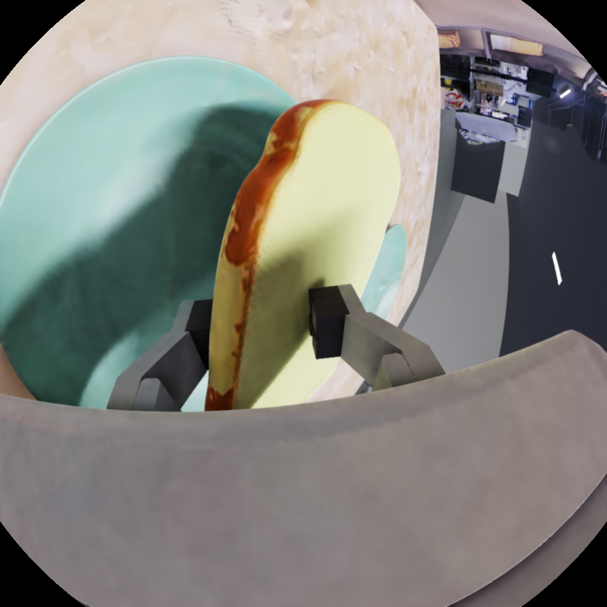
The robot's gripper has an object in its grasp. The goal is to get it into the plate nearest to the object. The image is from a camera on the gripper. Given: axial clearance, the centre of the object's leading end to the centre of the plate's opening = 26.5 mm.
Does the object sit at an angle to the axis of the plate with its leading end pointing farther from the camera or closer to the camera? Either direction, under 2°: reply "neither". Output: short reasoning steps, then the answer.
If it were straight, the object would be seen about 60° from end-on
It's seen about 64° from end-on
Its rear end leans 64 - 60 = 4° farther from the camera, so its leading end points closer to the camera
So: Closer

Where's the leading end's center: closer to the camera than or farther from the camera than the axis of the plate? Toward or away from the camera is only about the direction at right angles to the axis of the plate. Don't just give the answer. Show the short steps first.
Leading end at [310, 283], plate at [220, 279]
Gap along the axis ≈ 26.5 mm
Pushed straight in, it lands at [266, 265]
Its miss has a component of 35.5 px farther from the camera
Scale that way ≈ 1.55 px/mm
Offset = 35.5 / 1.55 = 22.9 mm
So: Farther

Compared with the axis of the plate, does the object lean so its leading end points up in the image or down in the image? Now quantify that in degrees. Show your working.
Leading end at [310, 283]
10 mm back along its center line: [330, 291]
If it were straight, that would be at [329, 291]
The difference has a component of 0.5 px up in the image
At about 2.44 px/mm, that's 0.5 / 2.44 = 0.2 mm
Its rear end leans asin(0.2 / 10) = 1° that way, so its leading end points down in the image
So: Down, 1°

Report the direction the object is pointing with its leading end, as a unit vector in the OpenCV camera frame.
[-0.82, -0.36, 0.44]

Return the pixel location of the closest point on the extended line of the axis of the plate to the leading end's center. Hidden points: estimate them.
[265, 303]

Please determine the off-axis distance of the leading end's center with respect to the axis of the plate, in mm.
26.9 mm
